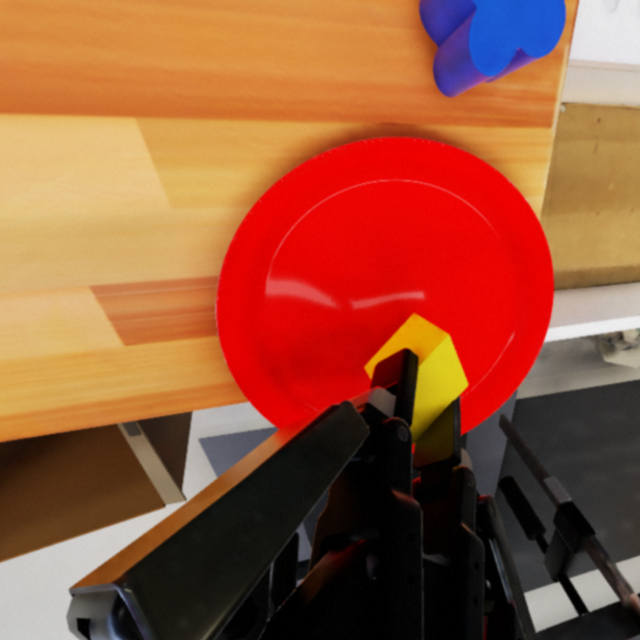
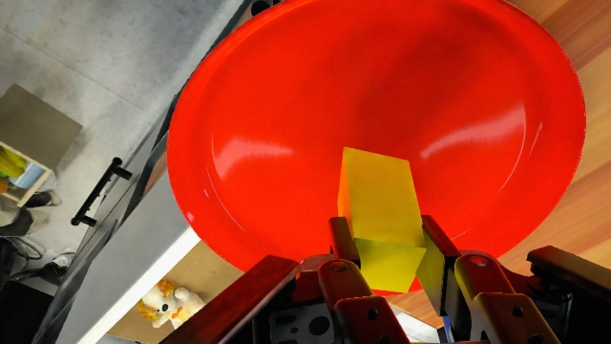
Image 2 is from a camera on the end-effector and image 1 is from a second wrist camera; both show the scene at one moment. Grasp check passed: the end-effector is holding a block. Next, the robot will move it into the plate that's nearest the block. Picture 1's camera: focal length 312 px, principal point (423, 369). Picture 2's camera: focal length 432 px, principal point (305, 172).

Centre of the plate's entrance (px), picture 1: (407, 340)
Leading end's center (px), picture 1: (399, 361)
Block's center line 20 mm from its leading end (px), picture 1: (413, 375)
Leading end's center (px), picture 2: (370, 182)
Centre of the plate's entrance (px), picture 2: (370, 186)
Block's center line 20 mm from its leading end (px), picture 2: (376, 222)
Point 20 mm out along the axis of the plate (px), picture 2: (375, 219)
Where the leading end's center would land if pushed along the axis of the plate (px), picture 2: (368, 170)
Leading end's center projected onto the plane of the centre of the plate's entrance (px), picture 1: (396, 353)
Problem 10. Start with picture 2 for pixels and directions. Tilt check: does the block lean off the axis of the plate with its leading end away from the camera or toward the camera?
Toward
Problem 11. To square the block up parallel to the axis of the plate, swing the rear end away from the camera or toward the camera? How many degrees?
Toward, 11 degrees
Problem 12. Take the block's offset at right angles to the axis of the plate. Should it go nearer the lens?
No
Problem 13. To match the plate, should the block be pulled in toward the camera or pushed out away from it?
Pushed out
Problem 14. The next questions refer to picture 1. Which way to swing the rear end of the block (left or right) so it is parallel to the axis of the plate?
Left
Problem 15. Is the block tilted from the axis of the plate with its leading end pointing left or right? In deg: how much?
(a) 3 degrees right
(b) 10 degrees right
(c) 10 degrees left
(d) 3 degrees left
c
